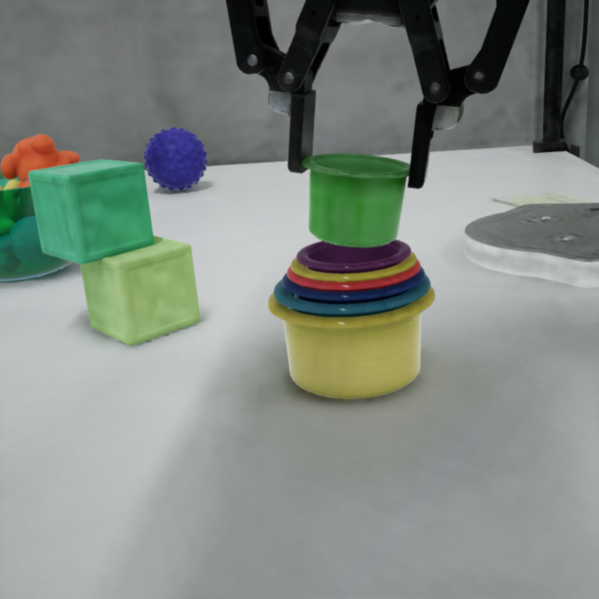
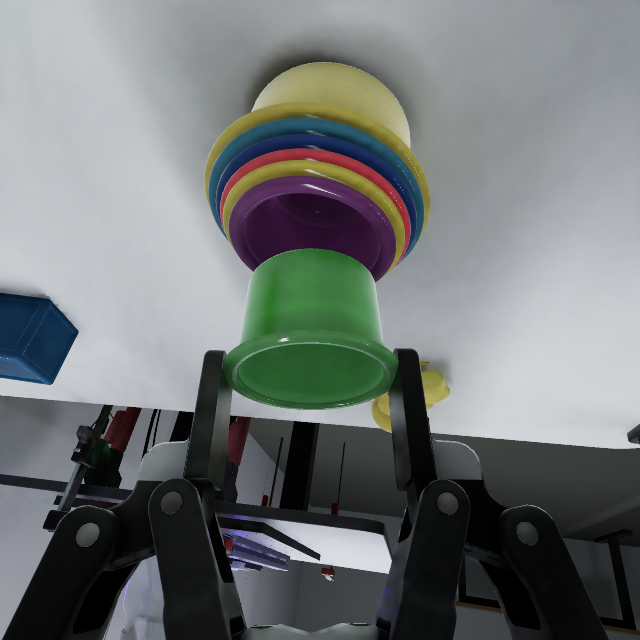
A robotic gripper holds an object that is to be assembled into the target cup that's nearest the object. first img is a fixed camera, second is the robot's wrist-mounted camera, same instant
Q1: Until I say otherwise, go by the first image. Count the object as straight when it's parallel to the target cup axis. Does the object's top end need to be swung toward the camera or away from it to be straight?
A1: The top end needs to be swung away from the camera.

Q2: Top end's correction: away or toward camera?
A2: away

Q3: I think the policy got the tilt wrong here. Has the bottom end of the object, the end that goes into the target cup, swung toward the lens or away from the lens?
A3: away

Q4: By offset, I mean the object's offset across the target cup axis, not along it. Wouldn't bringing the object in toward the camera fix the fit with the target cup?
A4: No

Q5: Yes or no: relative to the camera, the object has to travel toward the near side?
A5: No

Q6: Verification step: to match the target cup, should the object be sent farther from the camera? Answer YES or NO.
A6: YES

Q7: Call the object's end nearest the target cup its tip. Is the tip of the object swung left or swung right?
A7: It's swung left.

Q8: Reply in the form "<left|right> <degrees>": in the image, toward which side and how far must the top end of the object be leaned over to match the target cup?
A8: left 8
